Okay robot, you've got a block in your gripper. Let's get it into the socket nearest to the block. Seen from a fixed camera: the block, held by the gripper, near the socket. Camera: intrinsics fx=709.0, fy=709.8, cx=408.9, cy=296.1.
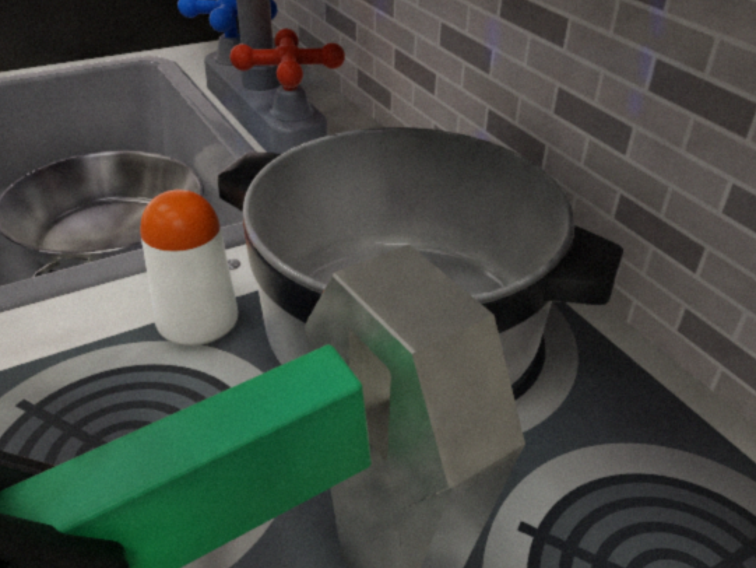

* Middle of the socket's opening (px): (368, 397)
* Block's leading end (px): (353, 405)
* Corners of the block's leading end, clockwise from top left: (330, 339), (364, 384), (374, 467), (343, 423)
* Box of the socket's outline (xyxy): [348, 327, 391, 463]
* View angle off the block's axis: 75.8 degrees
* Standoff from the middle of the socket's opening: 4.1 mm
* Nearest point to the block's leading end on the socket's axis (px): (352, 405)
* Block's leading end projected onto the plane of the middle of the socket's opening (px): (368, 397)
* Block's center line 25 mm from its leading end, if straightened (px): (248, 457)
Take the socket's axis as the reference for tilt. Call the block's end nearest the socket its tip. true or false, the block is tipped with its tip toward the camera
true
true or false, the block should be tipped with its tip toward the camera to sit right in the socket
false
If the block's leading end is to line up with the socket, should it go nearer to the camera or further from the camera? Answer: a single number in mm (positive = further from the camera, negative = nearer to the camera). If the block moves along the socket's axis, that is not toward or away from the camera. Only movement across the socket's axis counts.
0.1
